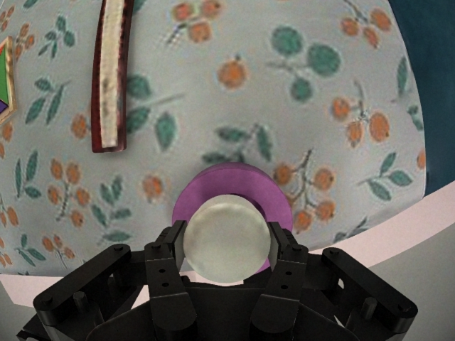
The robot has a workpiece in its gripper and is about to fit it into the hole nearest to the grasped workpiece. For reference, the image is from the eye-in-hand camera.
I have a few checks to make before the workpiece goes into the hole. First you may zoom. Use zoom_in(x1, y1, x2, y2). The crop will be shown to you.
zoom_in(140, 130, 290, 280)
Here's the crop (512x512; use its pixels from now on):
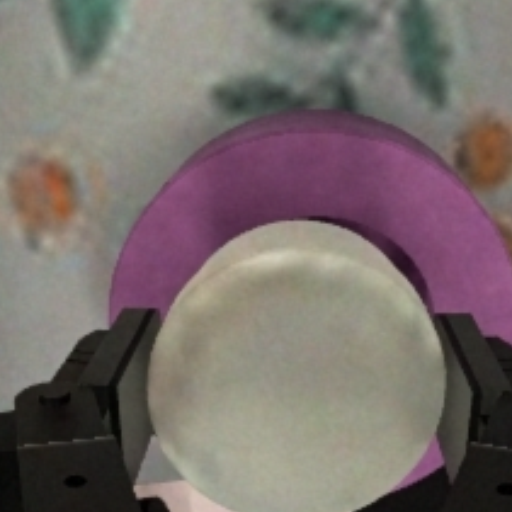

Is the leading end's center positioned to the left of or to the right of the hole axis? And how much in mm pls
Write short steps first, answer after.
Leading end at (296, 336), hole at (314, 337)
Gap along the axis ≈ 19.1 mm
Pushed straight in, it lands at (298, 303)
Its miss has a component of 17.4 px to the left
Scale that way ≈ 4.23 px/mm
Offset = 17.4 / 4.23 = 4.1 mm
Final answer: left, 4.1 mm

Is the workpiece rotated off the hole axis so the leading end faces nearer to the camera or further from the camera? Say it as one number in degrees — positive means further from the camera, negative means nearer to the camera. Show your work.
If it were straight, the workpiece would be seen about 24° from end-on
It's seen about 23° from end-on
Its tail end leans 24 - 23 = 1° nearer to the camera, so its leading end points further from the camera
Final answer: +1

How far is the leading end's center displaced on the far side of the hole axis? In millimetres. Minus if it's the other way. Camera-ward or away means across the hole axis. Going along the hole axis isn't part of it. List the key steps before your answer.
Leading end at (296, 336), hole at (314, 337)
Gap along the axis ≈ 19.1 mm
Pushed straight in, it lands at (298, 303)
Its miss has a component of 32.7 px nearer to the camera
Scale that way ≈ 3.86 px/mm
Offset = 32.7 / 3.86 = 8.5 mm
Final answer: -8.5

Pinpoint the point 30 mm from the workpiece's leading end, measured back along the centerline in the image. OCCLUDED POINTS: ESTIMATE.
(292, 401)

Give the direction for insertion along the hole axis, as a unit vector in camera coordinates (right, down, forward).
[0.03, -0.17, 0.99]

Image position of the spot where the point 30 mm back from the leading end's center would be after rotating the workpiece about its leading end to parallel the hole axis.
(291, 405)
